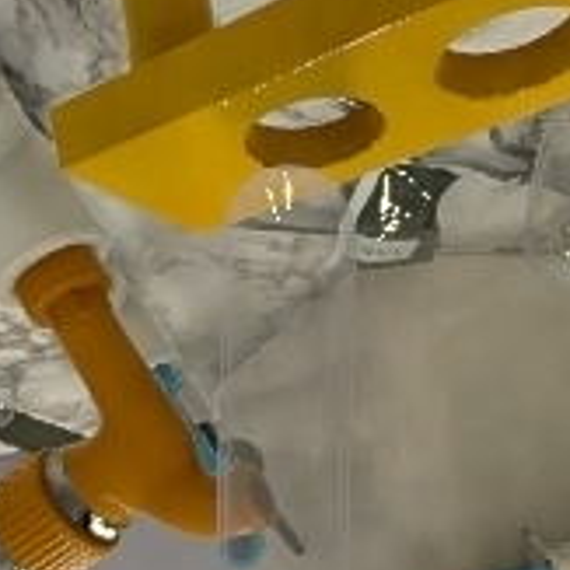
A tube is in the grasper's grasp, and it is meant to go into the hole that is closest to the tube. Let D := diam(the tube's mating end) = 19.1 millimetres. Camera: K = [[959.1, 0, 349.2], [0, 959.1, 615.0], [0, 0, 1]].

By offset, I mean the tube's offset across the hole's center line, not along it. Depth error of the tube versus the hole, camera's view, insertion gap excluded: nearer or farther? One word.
nearer
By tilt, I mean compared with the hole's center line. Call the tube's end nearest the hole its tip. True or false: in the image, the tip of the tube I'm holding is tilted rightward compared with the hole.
True
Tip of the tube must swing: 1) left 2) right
1
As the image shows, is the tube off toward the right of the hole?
No
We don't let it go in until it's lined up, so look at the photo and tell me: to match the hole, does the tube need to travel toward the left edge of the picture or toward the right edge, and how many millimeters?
Toward the right edge, 4.3 mm
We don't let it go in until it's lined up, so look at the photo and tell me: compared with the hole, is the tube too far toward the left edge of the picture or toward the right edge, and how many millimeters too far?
Toward the left edge, 4.3 mm
